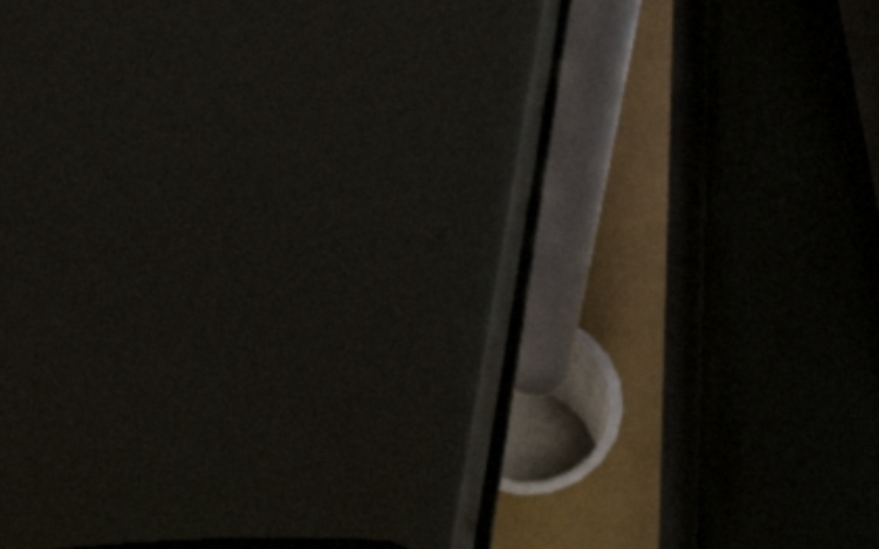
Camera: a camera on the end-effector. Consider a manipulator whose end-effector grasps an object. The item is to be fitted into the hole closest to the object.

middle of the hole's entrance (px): (526, 402)
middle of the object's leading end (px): (533, 360)
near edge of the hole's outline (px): (518, 482)
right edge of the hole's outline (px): (610, 410)
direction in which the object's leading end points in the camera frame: [-0.11, 0.40, 0.91]
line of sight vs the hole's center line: 19°
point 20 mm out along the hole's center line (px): (539, 272)
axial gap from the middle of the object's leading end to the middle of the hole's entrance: 0.9 mm
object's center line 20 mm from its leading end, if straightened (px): (548, 224)
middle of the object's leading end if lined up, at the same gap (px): (526, 397)
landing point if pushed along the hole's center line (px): (533, 365)
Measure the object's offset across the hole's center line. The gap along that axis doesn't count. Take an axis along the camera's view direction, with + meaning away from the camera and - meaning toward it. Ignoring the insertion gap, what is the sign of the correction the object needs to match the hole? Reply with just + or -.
-
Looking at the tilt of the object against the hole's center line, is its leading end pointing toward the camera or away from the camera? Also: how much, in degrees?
toward, 1°
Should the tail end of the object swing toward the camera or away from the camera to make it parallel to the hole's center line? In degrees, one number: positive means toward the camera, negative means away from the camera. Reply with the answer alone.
1
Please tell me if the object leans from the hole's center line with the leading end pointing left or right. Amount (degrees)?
left, 1°
